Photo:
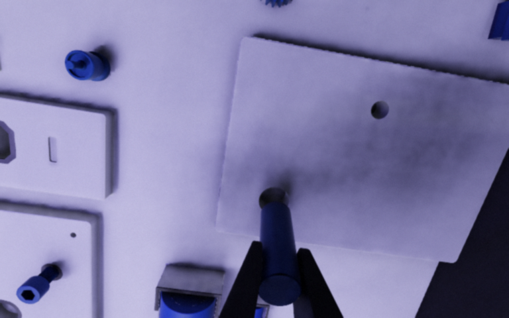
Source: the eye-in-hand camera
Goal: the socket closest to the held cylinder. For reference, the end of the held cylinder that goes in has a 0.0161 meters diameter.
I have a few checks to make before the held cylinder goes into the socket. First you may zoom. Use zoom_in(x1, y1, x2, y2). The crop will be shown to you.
zoom_in(230, 158, 390, 318)
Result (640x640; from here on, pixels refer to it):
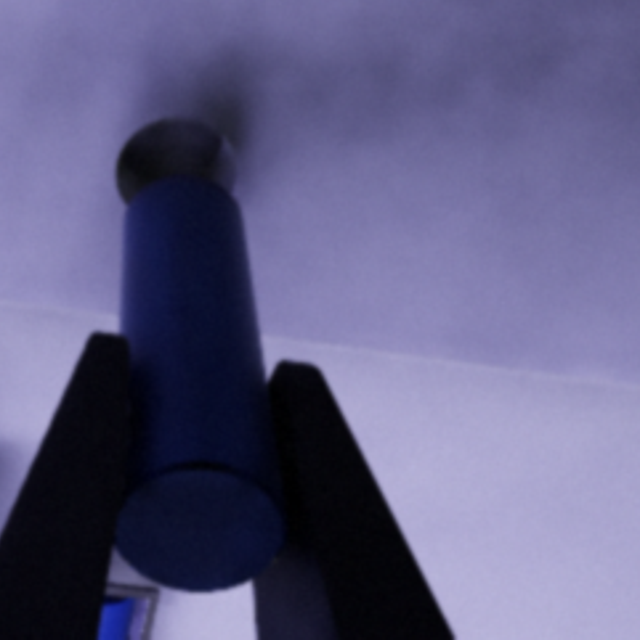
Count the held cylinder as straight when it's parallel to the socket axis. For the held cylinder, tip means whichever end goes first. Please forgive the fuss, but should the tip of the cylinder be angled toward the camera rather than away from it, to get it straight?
No
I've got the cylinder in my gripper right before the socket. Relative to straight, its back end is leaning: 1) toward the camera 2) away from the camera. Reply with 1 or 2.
2
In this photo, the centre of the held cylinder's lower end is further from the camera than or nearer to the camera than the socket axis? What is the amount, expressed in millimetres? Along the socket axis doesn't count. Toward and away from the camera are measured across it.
4 mm further
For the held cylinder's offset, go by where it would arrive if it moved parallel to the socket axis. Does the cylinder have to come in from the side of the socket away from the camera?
Yes
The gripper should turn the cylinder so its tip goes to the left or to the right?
So the tip goes to the left.
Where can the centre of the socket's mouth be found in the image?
(176, 173)
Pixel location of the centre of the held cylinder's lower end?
(183, 224)
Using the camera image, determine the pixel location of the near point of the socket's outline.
(165, 119)
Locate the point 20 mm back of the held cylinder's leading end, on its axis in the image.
(188, 321)
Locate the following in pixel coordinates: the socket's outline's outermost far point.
(187, 226)
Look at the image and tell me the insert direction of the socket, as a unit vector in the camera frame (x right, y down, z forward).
[-0.02, -0.29, 0.96]
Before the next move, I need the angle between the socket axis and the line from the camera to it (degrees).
27
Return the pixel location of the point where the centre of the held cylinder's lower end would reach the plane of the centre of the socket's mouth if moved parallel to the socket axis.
(177, 196)
